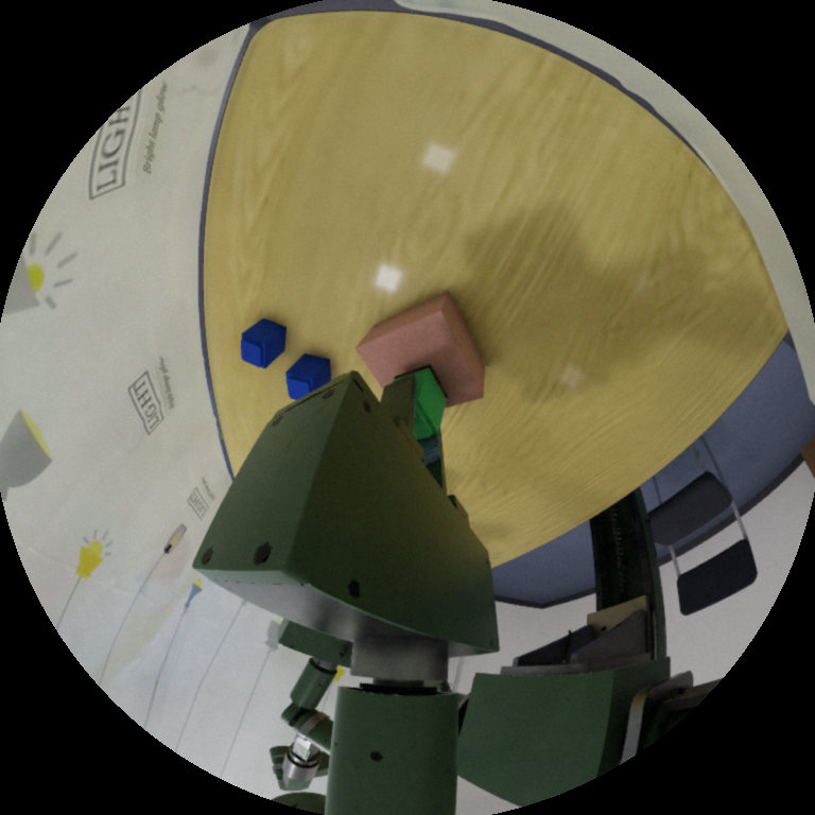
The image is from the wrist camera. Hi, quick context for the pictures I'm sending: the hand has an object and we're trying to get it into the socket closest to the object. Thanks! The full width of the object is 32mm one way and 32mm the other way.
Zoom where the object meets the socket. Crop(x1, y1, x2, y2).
crop(350, 320, 460, 430)
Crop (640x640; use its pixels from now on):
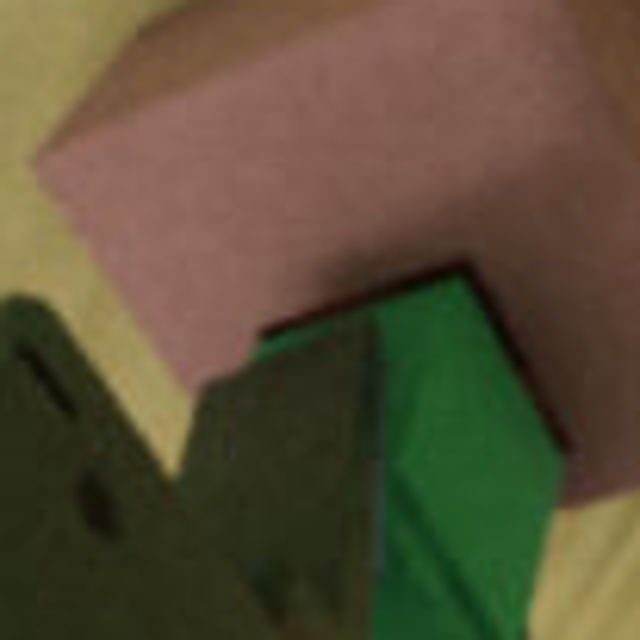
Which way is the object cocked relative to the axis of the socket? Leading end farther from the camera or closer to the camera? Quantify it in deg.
1.4° closer
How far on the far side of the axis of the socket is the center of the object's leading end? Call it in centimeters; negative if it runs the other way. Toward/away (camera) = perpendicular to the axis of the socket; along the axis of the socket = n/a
+0.17
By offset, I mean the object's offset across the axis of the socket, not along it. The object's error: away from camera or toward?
Away from the camera.
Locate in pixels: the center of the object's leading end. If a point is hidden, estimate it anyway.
(410, 402)
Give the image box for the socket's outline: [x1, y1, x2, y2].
[254, 255, 575, 509]
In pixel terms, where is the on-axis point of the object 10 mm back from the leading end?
(394, 448)
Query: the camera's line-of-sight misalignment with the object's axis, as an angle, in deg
39.3
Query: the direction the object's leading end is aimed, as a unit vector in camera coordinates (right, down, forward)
[0.25, -0.64, 0.72]
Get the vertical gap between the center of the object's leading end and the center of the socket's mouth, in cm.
0.08
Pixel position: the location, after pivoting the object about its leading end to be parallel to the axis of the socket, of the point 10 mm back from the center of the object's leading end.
(395, 447)
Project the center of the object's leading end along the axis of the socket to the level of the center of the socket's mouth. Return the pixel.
(412, 399)
